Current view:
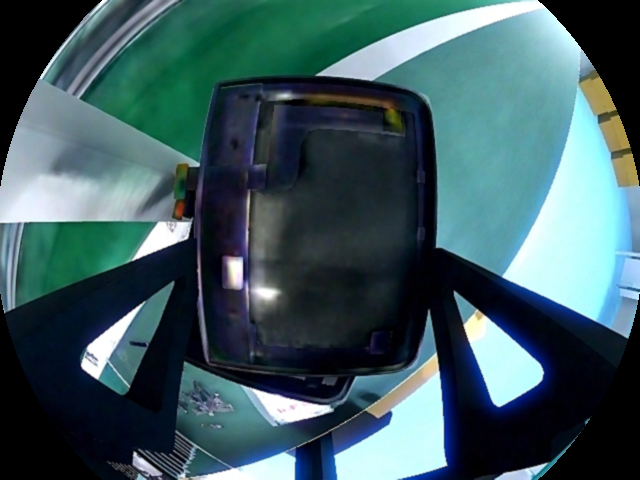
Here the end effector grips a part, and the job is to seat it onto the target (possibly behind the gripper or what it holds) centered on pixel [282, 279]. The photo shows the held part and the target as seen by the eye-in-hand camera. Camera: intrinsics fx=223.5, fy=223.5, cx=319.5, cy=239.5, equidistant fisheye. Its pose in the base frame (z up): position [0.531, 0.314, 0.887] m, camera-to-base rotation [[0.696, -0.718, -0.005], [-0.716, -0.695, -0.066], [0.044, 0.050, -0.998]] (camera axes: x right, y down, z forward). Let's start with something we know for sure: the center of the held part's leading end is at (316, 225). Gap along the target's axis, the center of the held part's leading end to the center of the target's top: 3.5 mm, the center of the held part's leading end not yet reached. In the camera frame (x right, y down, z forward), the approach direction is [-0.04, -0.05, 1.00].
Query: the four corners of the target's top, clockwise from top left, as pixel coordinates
(230, 114), (426, 176), (339, 409), (171, 355)

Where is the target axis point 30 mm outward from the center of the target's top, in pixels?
(270, 304)

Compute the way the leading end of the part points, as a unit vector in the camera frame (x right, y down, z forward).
[-0.03, -0.06, 1.00]

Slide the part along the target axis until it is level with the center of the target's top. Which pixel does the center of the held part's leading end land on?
(316, 226)

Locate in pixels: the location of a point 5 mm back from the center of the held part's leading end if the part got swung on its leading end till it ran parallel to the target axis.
(317, 225)

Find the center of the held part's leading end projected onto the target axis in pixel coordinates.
(281, 281)

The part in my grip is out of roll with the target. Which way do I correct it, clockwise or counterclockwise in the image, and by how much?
Clockwise, by 15°.

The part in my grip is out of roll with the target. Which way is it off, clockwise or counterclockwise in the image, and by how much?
Counterclockwise, by 15°.

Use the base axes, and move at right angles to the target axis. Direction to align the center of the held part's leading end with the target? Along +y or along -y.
-y

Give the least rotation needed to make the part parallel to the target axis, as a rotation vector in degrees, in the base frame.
[0, 1, 0]

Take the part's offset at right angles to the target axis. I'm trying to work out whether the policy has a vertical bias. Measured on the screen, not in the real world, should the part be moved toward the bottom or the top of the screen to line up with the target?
Bottom

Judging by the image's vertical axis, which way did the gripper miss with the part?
Up

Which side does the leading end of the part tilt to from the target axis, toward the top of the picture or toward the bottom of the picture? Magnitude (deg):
0°

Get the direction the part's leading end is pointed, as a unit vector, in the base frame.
[0.01, 0.00, -1.00]

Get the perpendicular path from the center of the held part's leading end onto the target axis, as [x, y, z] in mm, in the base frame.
[-24.7, -5.3, 0.0]
